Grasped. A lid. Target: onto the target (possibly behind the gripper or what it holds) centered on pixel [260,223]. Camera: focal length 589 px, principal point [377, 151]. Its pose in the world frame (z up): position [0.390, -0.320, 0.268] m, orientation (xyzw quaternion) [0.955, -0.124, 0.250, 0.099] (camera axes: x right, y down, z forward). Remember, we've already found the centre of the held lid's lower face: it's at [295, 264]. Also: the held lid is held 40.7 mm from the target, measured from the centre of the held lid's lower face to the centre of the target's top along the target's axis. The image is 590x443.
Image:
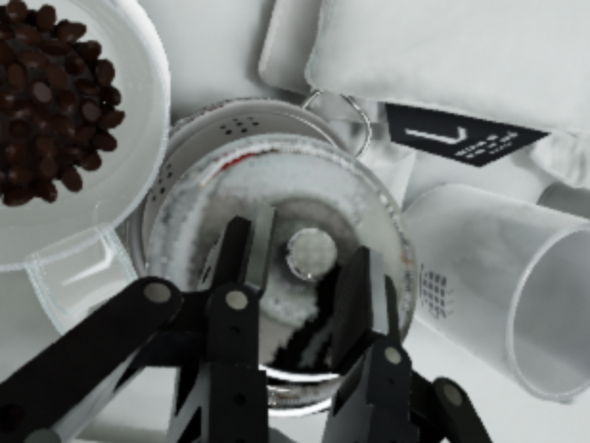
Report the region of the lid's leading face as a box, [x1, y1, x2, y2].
[146, 135, 416, 417]

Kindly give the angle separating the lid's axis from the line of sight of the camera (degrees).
22°

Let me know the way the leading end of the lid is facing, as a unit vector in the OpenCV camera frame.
[-0.44, 0.35, 0.82]

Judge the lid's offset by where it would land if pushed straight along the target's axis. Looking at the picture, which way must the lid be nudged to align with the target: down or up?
Up

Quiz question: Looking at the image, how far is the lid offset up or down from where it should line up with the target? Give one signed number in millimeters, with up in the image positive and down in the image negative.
-5 mm

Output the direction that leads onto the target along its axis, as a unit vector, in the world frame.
[0.00, 0.00, -1.00]

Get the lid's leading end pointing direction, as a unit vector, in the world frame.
[-0.10, -0.46, -0.88]

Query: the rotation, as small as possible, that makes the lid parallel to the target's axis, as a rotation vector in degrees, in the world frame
[27, -6, 0]

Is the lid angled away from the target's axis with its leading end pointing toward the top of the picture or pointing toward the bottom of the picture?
Down

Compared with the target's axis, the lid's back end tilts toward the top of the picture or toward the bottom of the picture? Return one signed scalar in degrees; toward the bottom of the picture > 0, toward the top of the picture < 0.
-28

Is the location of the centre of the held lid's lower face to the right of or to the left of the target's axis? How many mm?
Left, 1 mm

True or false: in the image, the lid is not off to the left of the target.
False
